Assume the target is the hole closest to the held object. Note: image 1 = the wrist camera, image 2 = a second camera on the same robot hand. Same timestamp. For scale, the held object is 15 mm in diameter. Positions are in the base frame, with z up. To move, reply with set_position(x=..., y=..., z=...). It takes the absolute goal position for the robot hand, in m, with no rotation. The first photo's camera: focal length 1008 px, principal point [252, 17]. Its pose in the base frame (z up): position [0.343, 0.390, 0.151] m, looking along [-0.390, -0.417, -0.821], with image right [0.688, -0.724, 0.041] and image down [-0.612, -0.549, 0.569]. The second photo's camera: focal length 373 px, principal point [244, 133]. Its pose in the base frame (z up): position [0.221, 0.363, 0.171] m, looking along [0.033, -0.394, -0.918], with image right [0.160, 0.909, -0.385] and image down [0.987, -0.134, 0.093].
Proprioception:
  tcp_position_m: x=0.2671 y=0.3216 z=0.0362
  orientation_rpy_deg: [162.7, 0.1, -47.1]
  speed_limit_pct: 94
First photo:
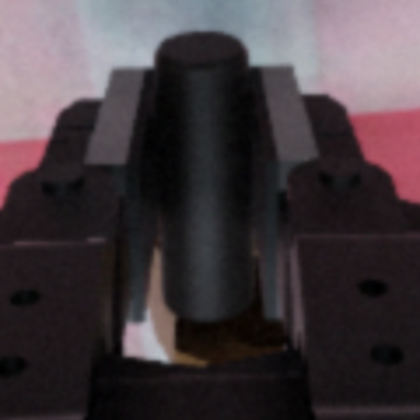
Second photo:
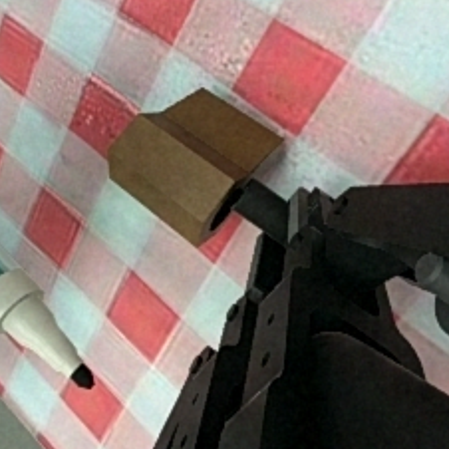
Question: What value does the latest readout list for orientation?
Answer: [162.7, 0.1, -47.1]
